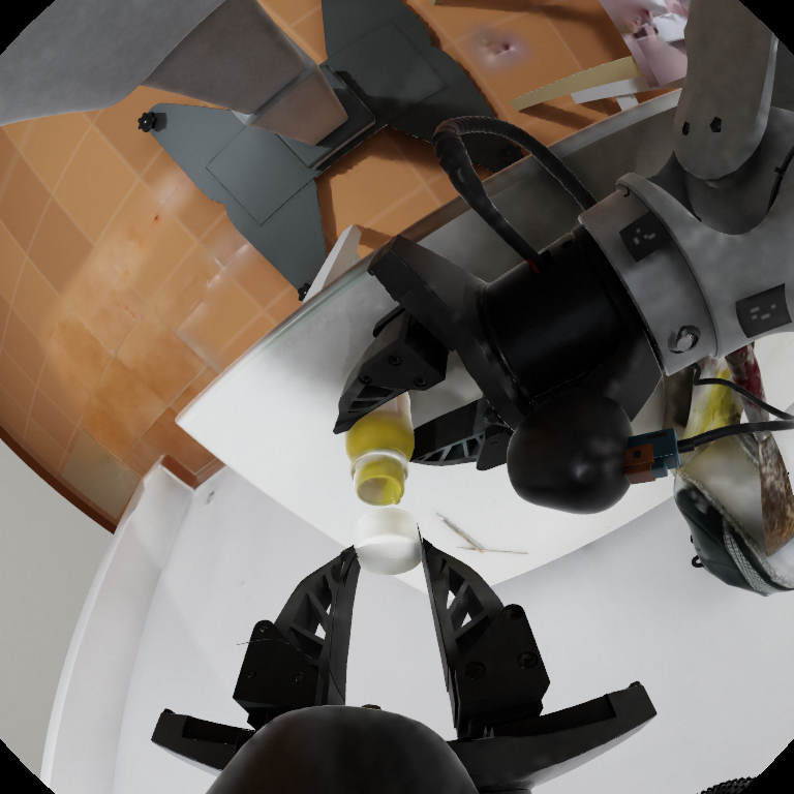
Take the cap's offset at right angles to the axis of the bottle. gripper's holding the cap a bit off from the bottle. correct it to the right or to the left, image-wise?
to the left

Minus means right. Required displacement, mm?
2.9 mm

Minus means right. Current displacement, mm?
-2.9 mm

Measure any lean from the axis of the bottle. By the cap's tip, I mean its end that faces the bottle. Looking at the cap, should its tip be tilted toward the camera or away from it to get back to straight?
toward

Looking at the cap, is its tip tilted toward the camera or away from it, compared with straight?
away

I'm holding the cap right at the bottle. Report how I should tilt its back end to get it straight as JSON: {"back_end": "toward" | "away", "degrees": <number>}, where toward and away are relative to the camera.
{"back_end": "away", "degrees": 7}
